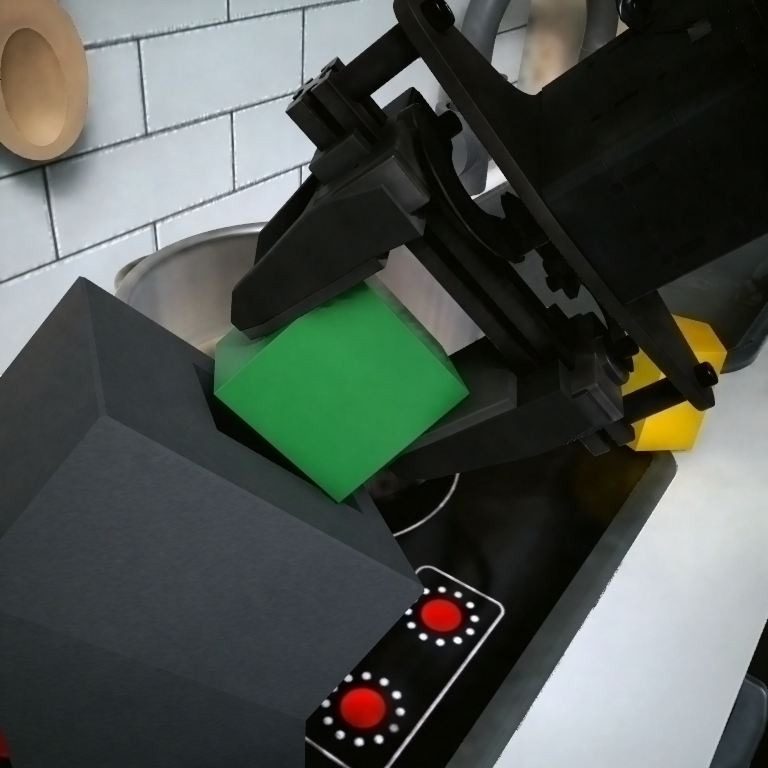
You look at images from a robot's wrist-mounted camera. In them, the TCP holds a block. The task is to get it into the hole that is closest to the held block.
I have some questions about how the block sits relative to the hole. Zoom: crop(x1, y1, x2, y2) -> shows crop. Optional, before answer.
crop(50, 190, 410, 550)
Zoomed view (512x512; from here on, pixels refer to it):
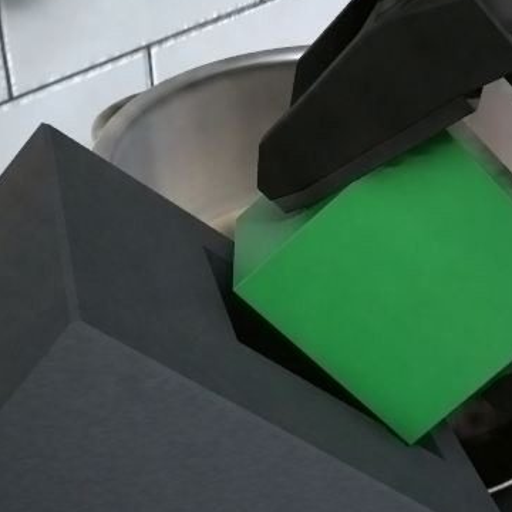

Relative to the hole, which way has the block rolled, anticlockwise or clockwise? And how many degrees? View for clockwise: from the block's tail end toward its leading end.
Clockwise, 10 degrees

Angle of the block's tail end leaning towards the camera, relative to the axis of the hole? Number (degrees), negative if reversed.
+2

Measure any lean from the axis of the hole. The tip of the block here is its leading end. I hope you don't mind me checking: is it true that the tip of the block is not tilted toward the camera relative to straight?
Yes

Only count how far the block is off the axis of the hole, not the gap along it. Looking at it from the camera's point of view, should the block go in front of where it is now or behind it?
behind

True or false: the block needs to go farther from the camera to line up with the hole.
True

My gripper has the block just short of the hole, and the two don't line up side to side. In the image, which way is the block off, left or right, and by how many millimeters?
Left, 2.6 mm

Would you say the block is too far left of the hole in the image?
Yes

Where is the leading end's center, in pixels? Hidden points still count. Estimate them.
(321, 330)

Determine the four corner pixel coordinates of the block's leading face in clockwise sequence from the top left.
(235, 218), (393, 362), (411, 446), (231, 290)

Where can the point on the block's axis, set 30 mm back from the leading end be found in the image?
(465, 204)

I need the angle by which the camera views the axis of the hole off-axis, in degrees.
75 degrees

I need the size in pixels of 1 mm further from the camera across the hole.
1.7

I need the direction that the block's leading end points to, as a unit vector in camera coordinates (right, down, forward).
[-0.75, 0.64, 0.17]

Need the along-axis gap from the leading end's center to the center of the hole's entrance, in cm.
0.37 cm

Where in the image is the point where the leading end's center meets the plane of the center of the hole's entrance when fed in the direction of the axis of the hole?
(306, 348)
